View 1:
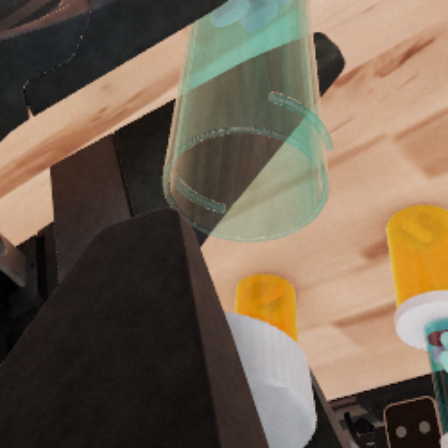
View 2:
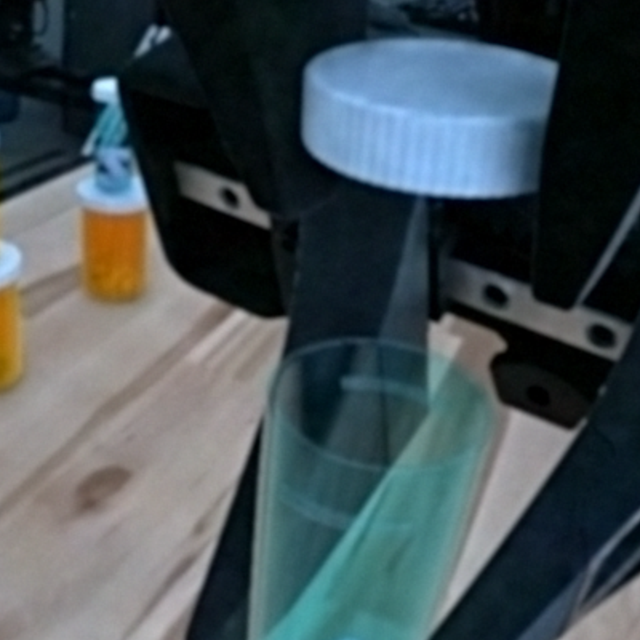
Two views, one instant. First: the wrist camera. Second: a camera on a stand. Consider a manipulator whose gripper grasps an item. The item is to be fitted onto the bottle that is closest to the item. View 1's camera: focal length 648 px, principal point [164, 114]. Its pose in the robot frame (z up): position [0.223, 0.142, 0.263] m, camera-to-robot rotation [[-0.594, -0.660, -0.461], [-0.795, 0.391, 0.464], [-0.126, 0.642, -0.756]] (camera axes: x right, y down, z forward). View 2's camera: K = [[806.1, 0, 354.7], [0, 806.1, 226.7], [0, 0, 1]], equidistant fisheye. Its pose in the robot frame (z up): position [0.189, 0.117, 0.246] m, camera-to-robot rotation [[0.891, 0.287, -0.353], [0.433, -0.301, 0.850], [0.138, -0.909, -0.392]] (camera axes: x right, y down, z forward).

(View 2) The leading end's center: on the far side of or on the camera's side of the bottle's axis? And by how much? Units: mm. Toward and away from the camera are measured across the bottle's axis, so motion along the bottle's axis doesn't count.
Far side, 6.5 mm
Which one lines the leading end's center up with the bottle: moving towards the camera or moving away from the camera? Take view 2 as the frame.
Towards
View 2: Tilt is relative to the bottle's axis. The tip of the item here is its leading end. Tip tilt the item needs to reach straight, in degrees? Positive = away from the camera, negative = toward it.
-4°
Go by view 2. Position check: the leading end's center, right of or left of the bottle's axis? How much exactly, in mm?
Right, 1.3 mm
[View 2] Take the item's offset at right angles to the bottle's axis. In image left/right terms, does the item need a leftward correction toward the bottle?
Yes
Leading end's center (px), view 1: [191, 373]
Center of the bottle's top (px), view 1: [244, 190]
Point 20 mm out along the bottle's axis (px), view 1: [238, 318]
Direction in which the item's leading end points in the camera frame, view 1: [0.01, -0.64, 0.77]
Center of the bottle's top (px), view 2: [382, 395]
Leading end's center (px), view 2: [444, 140]
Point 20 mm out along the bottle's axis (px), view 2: [417, 209]
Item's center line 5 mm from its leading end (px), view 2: [448, 88]
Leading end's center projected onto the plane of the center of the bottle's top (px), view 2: [401, 363]
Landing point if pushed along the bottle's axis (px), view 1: [207, 209]
